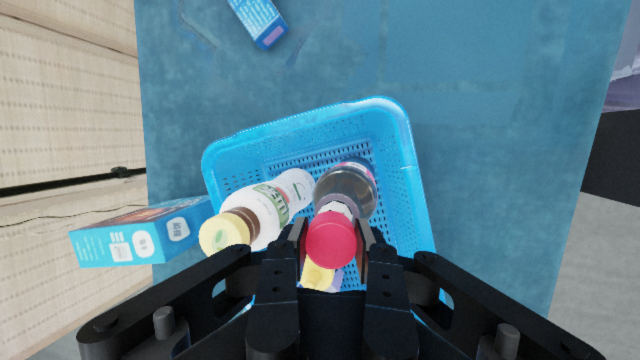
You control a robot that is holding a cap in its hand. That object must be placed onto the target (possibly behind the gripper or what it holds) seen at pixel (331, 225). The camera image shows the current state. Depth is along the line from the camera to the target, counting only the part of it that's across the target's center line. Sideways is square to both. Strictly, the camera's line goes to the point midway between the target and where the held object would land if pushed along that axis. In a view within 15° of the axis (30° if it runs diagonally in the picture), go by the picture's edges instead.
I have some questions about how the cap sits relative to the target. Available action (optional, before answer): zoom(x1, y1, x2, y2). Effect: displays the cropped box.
zoom(280, 180, 380, 280)
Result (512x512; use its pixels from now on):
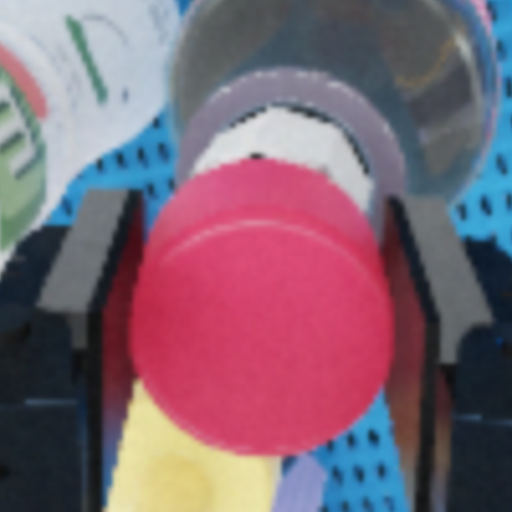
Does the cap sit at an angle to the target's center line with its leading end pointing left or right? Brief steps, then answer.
Leading end at x=261, y=272
20 mm back along its center line: x=261, y=339
If it were straight, that would be at x=233, y=339
The difference has a component of 26.2 px right
At about 9.0 px/mm, that's 26.2 / 9.0 = 2.9 mm
Its tail end leans asin(2.9 / 20) = 8° that way, so its leading end points left
Answer: Left
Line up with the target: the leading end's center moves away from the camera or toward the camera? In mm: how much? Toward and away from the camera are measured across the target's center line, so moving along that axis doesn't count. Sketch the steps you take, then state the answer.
Leading end at x=261, y=272, target at x=265, y=233
Gap along the axis ≈ 4.5 mm
Pushed straight on, it lands at x=266, y=259
Its miss has a component of 23.0 px away from the camera
Scale that way ≈ 7.16 px/mm
Offset = 23.0 / 7.16 = 3.2 mm
Answer: Toward, 3.2 mm
